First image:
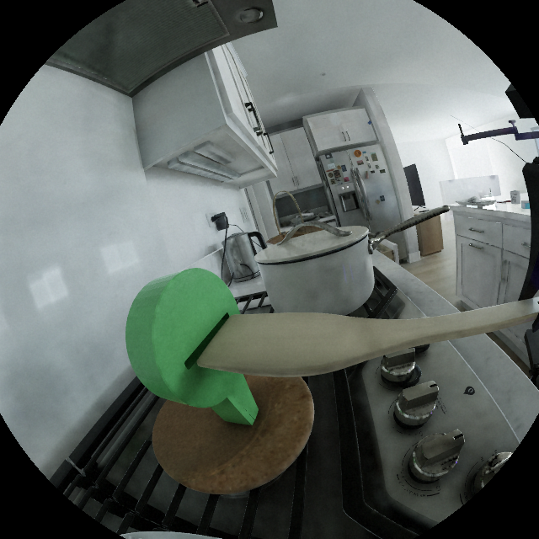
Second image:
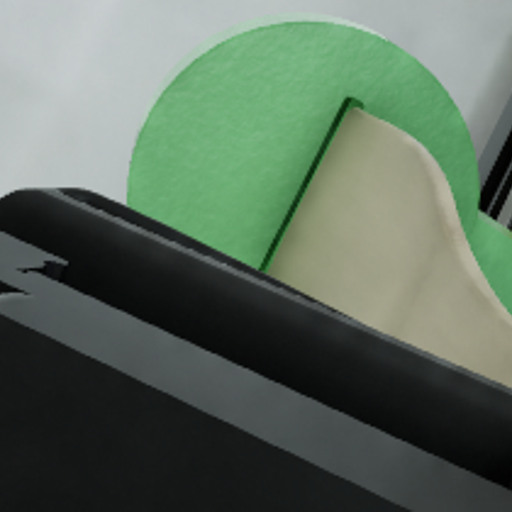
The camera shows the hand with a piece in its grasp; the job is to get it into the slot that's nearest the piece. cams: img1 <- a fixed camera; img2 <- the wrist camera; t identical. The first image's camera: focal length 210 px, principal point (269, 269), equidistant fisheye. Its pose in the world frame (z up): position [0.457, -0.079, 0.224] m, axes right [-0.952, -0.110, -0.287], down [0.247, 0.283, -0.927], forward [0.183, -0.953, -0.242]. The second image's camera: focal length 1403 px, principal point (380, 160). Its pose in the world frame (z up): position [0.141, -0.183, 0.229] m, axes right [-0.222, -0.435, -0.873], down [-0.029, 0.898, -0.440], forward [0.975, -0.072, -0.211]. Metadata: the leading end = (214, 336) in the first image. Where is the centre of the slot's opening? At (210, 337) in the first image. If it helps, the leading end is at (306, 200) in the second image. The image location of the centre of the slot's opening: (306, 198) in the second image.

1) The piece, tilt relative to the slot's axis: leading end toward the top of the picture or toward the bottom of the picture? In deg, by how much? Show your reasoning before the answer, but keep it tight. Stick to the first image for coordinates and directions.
Leading end at (214, 336)
50 mm back along its center line: (286, 340)
If it were straight, that would be at (282, 332)
The difference has a component of 8.8 px toward the bottom of the picture
At about 1.63 px/mm, that's 8.8 / 1.63 = 5.4 mm
Its rear end leans asin(5.4 / 50) = 6° that way, so its leading end points toward the top of the picture
Final answer: up, 6°
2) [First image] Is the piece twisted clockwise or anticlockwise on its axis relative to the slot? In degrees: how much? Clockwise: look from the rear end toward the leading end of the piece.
clockwise, 1°
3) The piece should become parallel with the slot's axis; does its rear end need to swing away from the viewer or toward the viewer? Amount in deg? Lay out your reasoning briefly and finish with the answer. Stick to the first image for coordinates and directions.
If it were straight, the piece would be seen about 53° from end-on
It's seen about 60° from end-on
Its rear end leans 60 - 53 = 7° away from the viewer, so its leading end points toward the viewer
Final answer: toward, 7°
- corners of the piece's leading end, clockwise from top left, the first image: (229, 315), (229, 318), (196, 363), (195, 360)
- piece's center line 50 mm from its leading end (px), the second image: (358, 248)
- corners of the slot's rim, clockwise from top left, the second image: (346, 93), (366, 103), (267, 301), (247, 292)
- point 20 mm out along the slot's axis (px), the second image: (313, 213)
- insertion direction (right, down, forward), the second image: [-0.14, -0.18, 0.97]
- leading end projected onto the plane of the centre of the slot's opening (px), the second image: (304, 197)
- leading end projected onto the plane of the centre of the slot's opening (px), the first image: (209, 336)
